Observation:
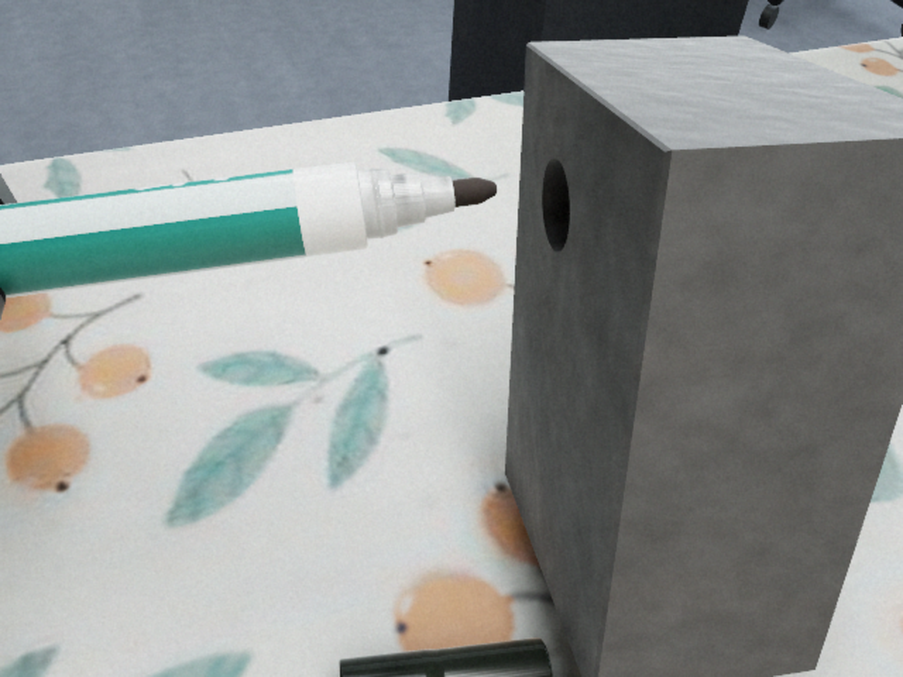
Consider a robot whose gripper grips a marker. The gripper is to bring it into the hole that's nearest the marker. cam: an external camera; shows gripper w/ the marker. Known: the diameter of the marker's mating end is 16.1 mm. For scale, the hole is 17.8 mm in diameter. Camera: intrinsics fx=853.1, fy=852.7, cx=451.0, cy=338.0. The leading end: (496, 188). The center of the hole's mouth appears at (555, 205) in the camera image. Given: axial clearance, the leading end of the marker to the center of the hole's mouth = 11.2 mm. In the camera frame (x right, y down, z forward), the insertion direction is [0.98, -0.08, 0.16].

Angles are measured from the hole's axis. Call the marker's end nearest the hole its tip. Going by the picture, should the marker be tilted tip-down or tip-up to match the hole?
tip-down

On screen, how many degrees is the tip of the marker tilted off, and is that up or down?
4°, up

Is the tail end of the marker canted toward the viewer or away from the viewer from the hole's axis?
away

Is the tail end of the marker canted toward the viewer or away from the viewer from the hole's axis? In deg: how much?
away, 3°

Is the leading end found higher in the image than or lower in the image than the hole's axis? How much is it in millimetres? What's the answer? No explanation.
higher, 3.9 mm

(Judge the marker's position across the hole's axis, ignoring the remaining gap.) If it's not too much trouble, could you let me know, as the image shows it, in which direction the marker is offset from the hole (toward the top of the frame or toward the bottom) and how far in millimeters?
Toward the top of the frame, 3.9 mm
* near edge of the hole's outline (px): (569, 205)
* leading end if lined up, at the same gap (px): (498, 209)
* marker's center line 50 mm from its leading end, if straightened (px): (225, 203)
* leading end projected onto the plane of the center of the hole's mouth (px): (553, 184)
